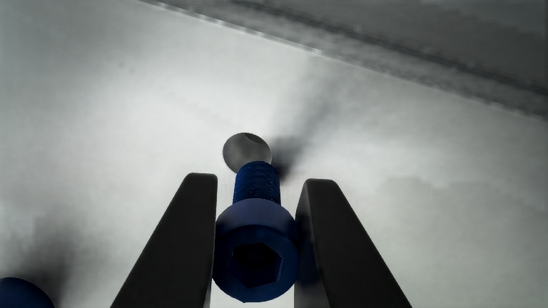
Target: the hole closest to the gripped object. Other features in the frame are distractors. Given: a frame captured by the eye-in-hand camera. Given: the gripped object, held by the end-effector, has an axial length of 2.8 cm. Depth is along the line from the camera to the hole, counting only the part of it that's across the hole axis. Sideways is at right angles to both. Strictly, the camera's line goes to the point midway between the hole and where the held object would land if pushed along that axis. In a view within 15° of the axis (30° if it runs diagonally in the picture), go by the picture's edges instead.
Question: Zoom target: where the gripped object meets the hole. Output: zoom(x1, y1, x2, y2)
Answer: zoom(150, 80, 350, 280)
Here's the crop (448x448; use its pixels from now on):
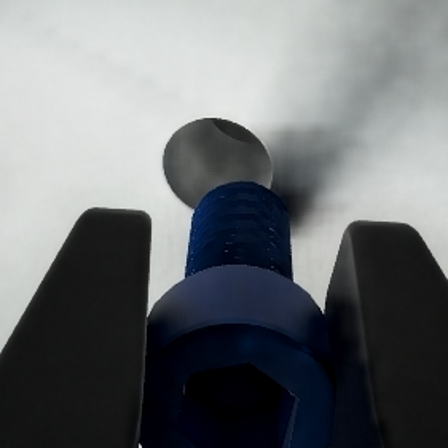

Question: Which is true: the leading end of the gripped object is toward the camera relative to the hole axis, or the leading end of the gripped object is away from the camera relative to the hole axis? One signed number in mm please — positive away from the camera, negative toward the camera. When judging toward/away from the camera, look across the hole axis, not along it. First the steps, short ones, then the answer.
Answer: Leading end at (240, 223), hole at (217, 169)
Gap along the axis ≈ 1.2 mm
Pushed straight in, it lands at (243, 216)
Its miss has a component of 32.5 px away from the camera
Scale that way ≈ 10.3 px/mm
Offset = 32.5 / 10.3 = 3.2 mm
=> 3.2

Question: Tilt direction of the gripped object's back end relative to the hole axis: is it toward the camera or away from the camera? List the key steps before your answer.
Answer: Leading end at (240, 223)
20 mm back along its center line: (236, 345)
If it were straight, that would be at (180, 372)
The difference has a component of 41.7 px toward the camera
At about 11.68 px/mm, that's 41.7 / 11.68 = 3.6 mm
Its back end leans asin(3.6 / 20) = 10° that way, so its leading end points away from the camera
=> toward
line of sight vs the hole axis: 31°
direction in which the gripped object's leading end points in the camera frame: [-0.02, -0.36, 0.93]
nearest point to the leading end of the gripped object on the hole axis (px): (213, 176)
